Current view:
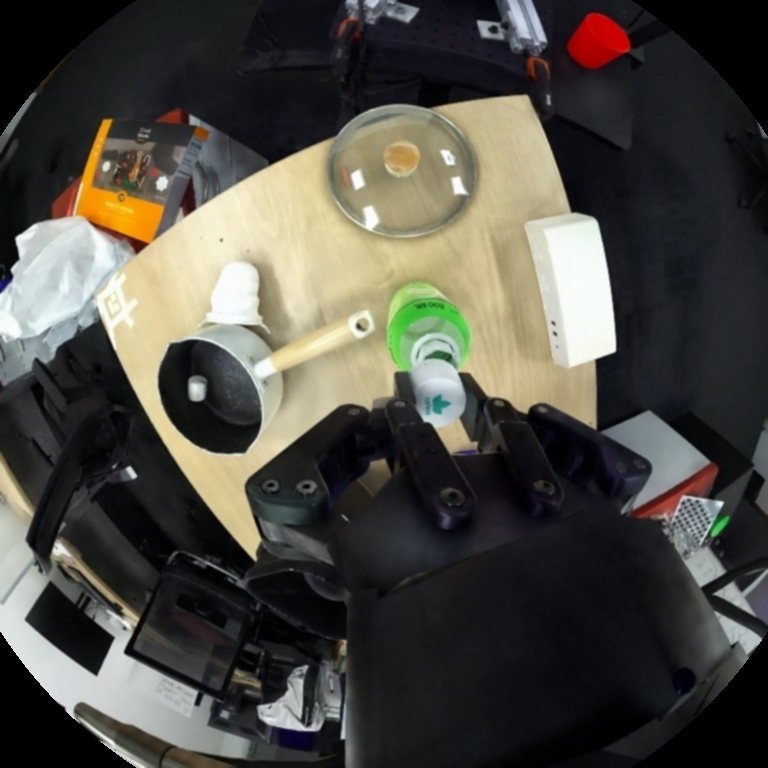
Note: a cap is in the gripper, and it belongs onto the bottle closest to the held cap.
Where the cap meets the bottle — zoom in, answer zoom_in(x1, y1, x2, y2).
zoom_in(360, 340, 470, 450)
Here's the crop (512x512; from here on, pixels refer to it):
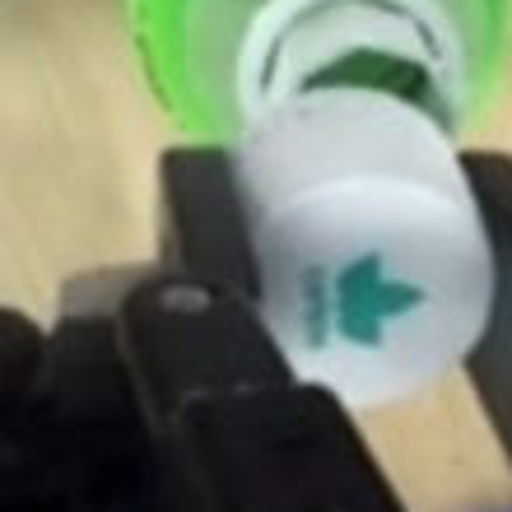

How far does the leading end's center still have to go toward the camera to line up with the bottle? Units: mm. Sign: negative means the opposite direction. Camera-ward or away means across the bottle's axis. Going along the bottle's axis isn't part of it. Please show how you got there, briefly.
Leading end at x=335, y=200, bottle at x=368, y=127
Gap along the axis ≈ 17.7 mm
Pushed straight on, it lands at x=321, y=146
Its miss has a component of 4.6 px away from the camera
Scale that way ≈ 7.29 px/mm
Offset = 4.6 / 7.29 = 0.6 mm
=> 0.6

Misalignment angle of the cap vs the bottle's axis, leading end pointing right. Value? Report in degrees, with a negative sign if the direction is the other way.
-1

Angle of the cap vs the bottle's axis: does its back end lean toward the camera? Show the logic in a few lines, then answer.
If it were straight, the cap would be seen about 24° from end-on
It's seen about 32° from end-on
Its back end leans 32 - 24 = 8° away from the camera, so its leading end points toward the camera
=> No
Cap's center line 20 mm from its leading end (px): x=362, y=298
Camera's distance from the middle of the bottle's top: 18.8 cm
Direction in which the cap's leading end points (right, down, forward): [-0.01, -0.52, 0.85]
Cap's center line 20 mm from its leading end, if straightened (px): x=353, y=275
